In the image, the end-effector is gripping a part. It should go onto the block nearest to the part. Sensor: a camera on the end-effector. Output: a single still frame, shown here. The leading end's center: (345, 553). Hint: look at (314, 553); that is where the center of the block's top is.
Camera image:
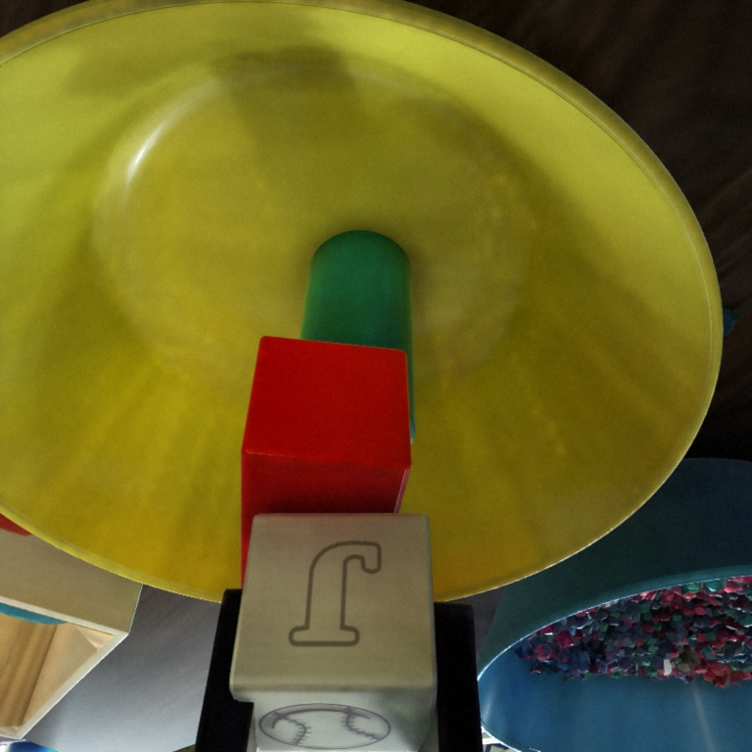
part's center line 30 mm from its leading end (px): (337, 722)
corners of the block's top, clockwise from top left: (238, 448), (413, 466), (368, 628), (239, 618)
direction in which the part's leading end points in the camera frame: [0.01, -0.71, 0.70]
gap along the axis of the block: 3.3 mm
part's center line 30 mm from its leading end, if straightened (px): (336, 721)
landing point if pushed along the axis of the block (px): (346, 538)
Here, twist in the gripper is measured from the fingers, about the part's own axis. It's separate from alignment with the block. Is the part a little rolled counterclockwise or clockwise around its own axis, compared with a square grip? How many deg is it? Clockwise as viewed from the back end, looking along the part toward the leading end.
counterclockwise, 7 degrees
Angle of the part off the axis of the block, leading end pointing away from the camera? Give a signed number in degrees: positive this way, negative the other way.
-1
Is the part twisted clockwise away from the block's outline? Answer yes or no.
No
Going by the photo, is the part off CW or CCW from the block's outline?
It's off 9° CCW.
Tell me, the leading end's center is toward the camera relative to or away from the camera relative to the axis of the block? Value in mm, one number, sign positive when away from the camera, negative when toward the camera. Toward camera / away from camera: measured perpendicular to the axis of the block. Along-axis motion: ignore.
-5.8
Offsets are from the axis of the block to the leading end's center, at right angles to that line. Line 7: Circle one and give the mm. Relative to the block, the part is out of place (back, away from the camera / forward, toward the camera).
Forward, toward the camera, 5.8 mm
